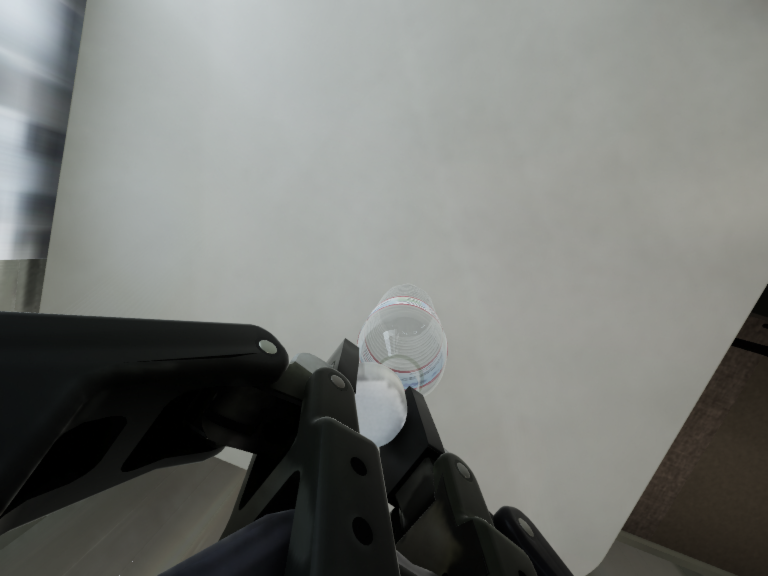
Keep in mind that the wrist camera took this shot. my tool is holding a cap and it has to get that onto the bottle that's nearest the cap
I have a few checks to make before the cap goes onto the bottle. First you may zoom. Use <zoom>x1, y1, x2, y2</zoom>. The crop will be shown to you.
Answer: <zoom>290, 230, 500, 440</zoom>
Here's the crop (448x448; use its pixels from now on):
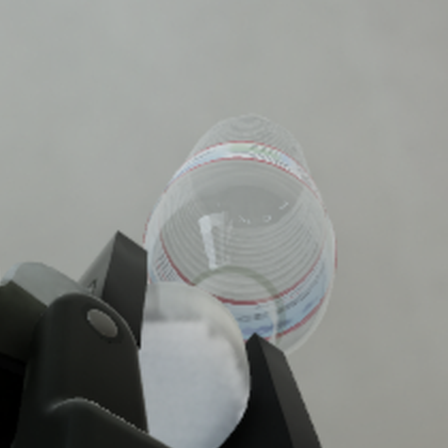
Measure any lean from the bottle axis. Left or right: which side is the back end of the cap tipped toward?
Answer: Right
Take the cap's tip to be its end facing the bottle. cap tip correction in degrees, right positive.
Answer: 9
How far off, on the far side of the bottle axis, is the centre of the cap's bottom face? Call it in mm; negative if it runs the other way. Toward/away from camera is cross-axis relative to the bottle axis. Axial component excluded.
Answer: -12.7
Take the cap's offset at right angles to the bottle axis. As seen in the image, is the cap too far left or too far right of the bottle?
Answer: Too far left
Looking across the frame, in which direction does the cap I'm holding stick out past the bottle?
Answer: To the left.
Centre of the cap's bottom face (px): (165, 356)
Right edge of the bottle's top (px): (275, 347)
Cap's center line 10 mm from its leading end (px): (165, 388)
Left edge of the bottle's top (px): (182, 326)
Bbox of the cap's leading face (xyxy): [85, 281, 244, 430]
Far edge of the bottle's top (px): (220, 379)
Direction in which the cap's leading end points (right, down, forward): [-0.06, -0.14, 0.99]
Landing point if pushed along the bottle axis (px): (189, 276)
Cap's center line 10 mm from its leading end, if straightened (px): (155, 388)
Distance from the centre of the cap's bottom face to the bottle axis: 17.4 mm
